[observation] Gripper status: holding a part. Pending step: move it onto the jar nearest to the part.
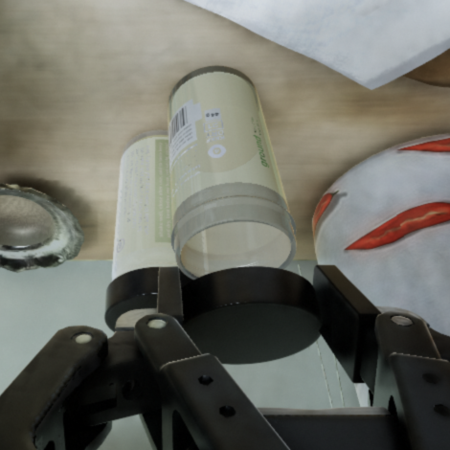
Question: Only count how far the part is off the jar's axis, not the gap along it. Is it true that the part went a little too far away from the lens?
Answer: Yes
